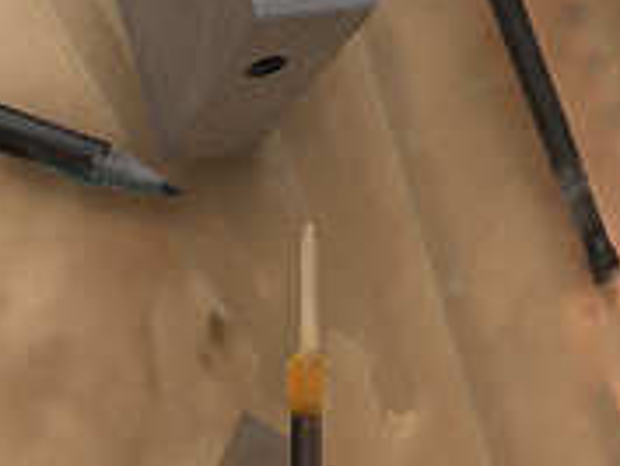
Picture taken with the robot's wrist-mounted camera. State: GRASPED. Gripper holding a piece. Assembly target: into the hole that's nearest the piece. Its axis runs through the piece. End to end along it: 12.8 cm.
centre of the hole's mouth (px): (266, 67)
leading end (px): (309, 224)
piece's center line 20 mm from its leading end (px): (307, 352)
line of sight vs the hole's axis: 70°
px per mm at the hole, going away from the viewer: 2.5
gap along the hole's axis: 24.5 mm
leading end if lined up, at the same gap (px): (308, 225)
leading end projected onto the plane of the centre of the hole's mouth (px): (267, 65)

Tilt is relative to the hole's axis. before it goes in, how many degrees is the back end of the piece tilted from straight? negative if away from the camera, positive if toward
+6°

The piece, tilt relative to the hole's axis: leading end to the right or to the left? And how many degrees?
16° right

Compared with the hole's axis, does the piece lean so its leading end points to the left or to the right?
right
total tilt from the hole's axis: 17°
